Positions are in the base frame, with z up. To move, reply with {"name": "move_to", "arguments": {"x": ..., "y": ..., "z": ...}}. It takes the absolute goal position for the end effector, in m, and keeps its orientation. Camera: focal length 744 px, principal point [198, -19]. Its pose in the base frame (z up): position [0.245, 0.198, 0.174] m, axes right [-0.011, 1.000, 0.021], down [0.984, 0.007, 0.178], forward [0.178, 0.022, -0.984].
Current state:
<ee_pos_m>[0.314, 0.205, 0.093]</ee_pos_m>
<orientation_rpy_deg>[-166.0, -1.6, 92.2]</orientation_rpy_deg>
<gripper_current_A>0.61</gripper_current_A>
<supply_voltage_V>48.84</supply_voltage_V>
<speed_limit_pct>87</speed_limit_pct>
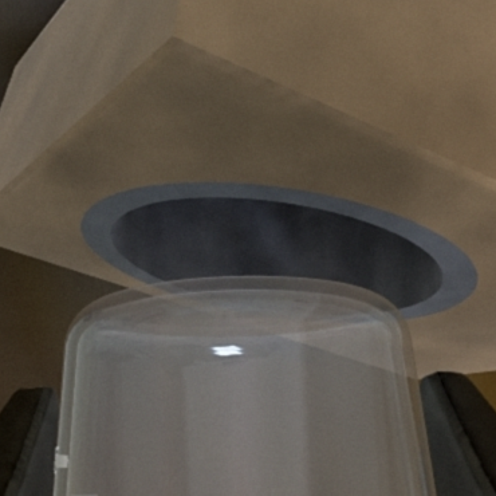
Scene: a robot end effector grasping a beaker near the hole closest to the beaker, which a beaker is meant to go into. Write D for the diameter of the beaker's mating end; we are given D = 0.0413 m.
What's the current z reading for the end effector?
0.093
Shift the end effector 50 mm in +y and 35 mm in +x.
{"name": "move_to", "arguments": {"x": 0.349, "y": 0.255, "z": 0.093}}
